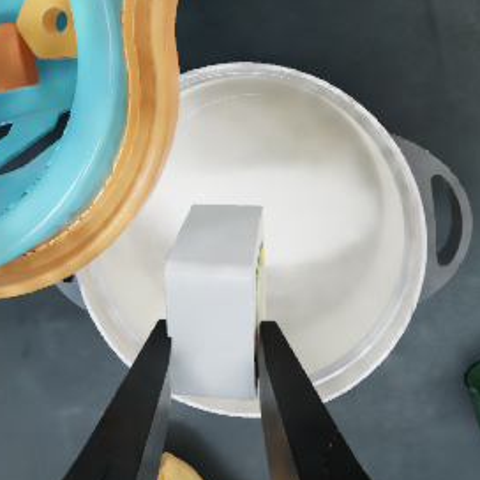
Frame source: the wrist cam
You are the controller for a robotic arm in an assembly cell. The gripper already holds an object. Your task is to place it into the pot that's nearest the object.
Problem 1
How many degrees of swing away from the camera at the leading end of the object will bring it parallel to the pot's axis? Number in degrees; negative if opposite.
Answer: 11
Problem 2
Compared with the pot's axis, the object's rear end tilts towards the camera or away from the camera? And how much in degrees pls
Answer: Away, 11°
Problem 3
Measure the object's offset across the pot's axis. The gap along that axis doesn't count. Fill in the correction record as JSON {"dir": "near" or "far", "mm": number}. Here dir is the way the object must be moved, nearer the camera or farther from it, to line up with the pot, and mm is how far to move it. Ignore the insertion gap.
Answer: {"dir": "near", "mm": 3}
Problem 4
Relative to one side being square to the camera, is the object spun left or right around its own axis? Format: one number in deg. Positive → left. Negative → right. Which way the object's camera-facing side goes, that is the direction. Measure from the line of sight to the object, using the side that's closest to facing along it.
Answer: 15
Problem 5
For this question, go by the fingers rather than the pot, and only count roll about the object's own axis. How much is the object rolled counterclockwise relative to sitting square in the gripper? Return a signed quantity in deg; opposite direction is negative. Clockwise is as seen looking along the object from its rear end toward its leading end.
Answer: 4
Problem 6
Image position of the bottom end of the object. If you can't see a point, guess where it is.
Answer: [230, 258]
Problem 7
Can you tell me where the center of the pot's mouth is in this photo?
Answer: [243, 240]
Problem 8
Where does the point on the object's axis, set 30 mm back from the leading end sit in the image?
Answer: [214, 320]
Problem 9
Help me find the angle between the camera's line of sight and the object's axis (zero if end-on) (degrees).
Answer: 31°
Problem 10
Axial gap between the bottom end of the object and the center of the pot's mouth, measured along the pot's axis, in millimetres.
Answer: 10 mm
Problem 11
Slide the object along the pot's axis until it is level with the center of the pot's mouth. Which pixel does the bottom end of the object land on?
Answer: [233, 247]
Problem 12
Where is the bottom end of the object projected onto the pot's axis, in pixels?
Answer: [241, 250]
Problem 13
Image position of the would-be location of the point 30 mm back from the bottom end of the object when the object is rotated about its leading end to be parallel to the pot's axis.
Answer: [218, 299]
